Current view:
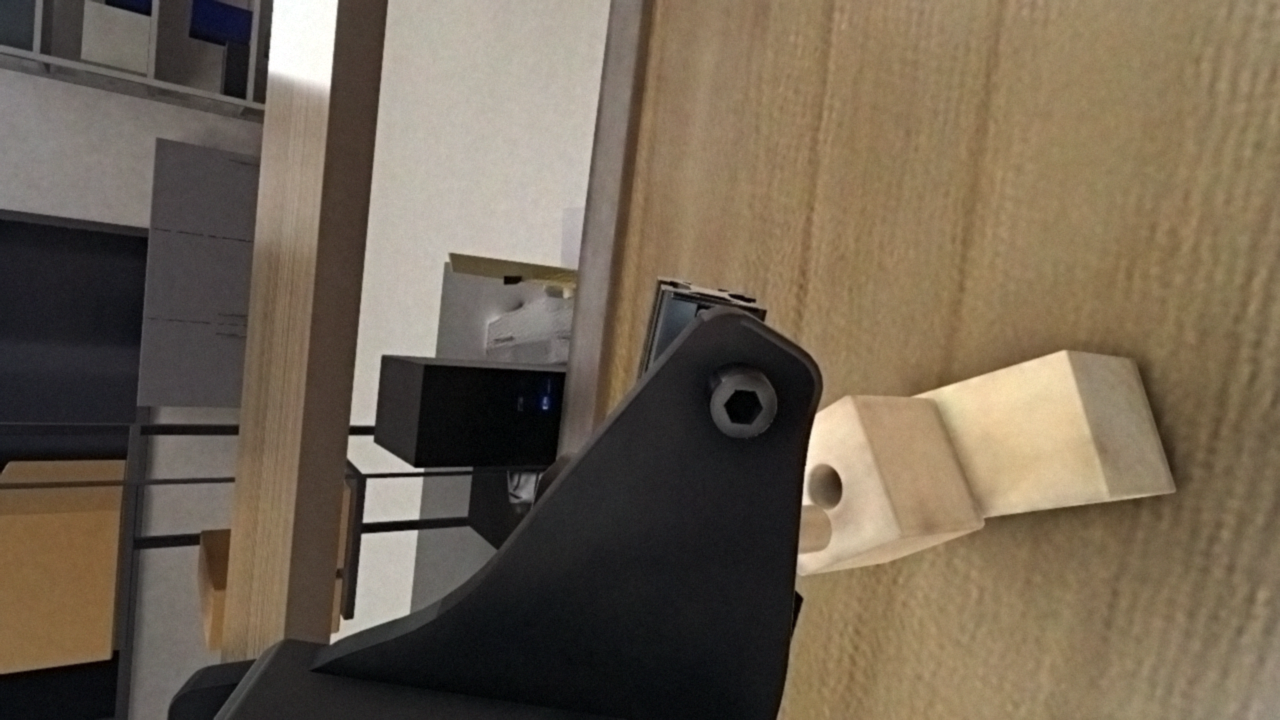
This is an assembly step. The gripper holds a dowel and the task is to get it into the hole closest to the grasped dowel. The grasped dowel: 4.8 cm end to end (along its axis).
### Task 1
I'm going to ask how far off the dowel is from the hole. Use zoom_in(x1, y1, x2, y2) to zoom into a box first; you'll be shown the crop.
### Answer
zoom_in(730, 390, 930, 590)
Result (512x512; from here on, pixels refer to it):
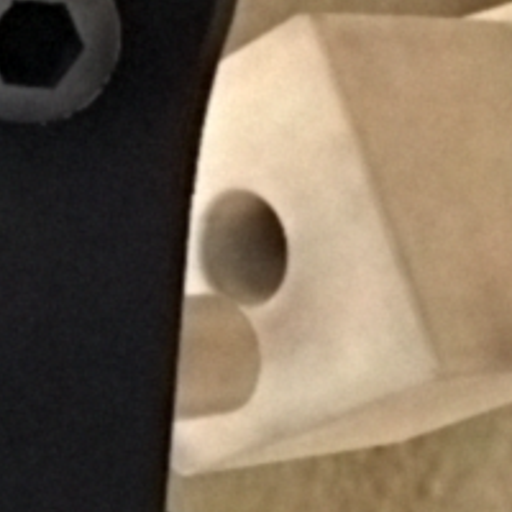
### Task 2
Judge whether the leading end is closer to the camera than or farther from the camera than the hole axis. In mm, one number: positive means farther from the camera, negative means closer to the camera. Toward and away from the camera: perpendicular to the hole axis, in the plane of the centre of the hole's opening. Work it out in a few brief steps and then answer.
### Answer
Leading end at (218, 352), hole at (238, 248)
Gap along the axis ≈ 7.0 mm
Pushed straight in, it lands at (279, 346)
Its miss has a component of 27.5 px closer to the camera
Scale that way ≈ 9.44 px/mm
Offset = 27.5 / 9.44 = 2.9 mm
Final answer: -2.9
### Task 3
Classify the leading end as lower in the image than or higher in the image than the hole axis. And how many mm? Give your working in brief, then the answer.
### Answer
Leading end at (218, 352), hole at (238, 248)
Gap along the axis ≈ 7.0 mm
Pushed straight in, it lands at (279, 346)
Its miss has a component of 101.1 px down in the image
Scale that way ≈ 12.63 px/mm
Offset = 101.1 / 12.63 = 8.0 mm
Final answer: 8.0 mm lower
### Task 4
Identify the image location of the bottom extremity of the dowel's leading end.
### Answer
(226, 414)
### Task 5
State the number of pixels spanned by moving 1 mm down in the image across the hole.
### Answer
12.4
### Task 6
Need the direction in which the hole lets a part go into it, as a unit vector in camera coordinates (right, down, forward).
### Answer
[0.83, 0.06, 0.56]
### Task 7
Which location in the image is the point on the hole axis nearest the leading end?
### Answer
(178, 251)
